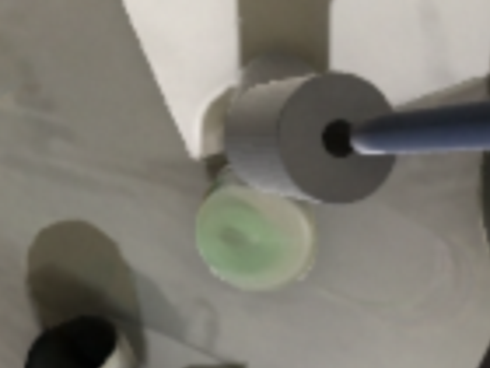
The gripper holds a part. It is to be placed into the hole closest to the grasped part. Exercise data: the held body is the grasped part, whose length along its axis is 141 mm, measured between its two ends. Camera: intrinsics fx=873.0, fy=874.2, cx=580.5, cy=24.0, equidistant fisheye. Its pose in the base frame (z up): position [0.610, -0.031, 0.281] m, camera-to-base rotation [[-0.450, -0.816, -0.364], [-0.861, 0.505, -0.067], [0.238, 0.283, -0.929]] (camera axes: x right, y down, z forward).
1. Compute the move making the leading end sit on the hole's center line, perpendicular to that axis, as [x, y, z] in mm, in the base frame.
[-1.9, -1.0, -0.4]

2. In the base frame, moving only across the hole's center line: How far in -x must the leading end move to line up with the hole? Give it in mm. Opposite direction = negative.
2

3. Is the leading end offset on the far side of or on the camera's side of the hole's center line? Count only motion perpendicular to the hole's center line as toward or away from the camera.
camera's side

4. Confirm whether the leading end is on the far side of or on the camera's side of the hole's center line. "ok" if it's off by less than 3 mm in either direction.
ok

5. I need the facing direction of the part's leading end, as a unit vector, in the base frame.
[-0.12, 0.55, -0.82]

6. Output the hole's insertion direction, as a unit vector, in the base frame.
[-0.10, 0.53, -0.84]

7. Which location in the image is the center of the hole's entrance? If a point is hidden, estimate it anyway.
[340, 138]

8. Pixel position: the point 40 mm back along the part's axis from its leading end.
[453, 127]

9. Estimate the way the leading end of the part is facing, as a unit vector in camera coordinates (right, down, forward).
[-0.62, 0.14, 0.77]

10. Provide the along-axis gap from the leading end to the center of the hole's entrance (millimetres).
20 mm

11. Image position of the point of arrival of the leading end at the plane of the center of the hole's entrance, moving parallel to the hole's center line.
[332, 135]
